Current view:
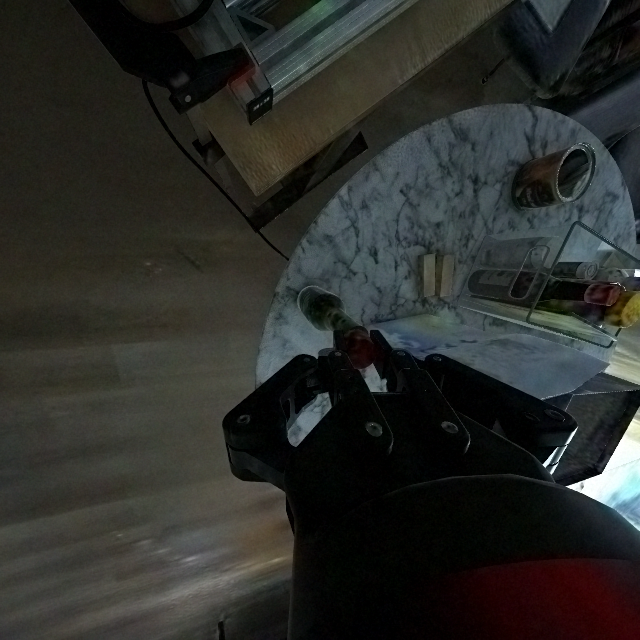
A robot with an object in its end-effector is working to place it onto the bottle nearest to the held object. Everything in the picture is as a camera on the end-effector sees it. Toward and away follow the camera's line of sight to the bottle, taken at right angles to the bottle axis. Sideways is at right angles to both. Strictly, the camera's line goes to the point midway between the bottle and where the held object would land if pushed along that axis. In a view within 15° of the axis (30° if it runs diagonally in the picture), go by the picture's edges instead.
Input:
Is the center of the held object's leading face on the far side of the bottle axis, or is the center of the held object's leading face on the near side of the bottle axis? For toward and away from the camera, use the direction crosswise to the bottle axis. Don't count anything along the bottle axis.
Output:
Near side
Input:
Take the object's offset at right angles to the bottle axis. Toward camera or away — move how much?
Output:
5 mm away from the camera.
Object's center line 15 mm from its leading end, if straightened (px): (363, 351)
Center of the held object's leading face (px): (355, 343)
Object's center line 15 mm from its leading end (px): (358, 352)
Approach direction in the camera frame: [-0.26, -0.27, 0.93]
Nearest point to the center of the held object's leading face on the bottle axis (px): (363, 342)
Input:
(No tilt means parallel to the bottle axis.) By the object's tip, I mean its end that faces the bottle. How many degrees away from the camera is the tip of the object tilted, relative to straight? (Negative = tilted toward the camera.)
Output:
8°
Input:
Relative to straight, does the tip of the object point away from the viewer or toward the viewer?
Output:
away
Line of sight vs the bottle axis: 32°
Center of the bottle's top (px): (357, 337)
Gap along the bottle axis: 11 mm
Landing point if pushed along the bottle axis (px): (349, 338)
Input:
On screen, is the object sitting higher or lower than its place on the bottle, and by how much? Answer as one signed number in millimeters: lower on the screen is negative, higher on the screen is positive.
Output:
-5 mm
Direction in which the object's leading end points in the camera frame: [-0.02, -0.34, 0.94]
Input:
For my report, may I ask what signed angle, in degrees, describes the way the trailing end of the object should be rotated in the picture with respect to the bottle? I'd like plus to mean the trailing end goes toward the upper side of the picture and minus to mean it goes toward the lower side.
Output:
+12°
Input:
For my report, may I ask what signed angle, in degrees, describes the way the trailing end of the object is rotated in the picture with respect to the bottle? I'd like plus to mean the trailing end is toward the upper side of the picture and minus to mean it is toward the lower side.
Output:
-12°
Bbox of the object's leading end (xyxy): [339, 329, 370, 357]
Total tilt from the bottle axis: 14°
